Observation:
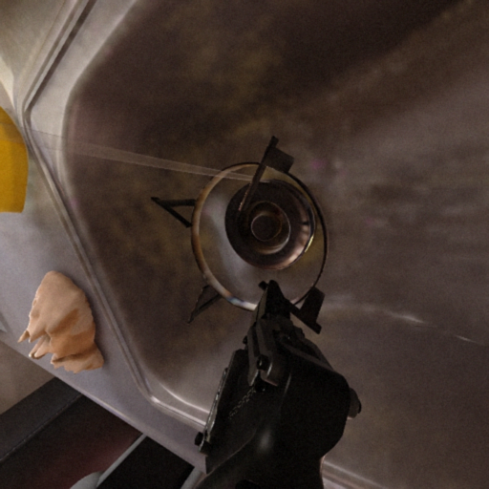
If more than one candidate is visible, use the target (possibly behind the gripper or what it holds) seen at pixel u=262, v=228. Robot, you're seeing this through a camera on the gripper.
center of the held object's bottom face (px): x=251, y=240

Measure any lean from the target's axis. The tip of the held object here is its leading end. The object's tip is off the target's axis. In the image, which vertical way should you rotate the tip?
Up

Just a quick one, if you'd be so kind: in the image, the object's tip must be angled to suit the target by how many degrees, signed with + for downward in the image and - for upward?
-5°
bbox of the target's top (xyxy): [231, 191, 298, 262]
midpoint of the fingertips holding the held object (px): x=271, y=281

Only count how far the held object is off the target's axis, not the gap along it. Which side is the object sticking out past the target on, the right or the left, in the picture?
right

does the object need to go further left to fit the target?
yes

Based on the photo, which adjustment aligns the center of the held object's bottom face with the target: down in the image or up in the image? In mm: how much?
1.1 mm up
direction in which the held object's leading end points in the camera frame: [0.50, -0.21, 0.84]

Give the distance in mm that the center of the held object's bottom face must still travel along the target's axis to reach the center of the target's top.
Hard to tell at this size: about 42 to 73 mm. A closer look would help.
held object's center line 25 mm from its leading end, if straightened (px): x=242, y=246
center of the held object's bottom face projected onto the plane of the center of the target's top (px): x=267, y=230

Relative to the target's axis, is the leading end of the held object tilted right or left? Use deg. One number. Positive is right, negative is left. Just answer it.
+2
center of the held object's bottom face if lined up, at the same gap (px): x=245, y=238
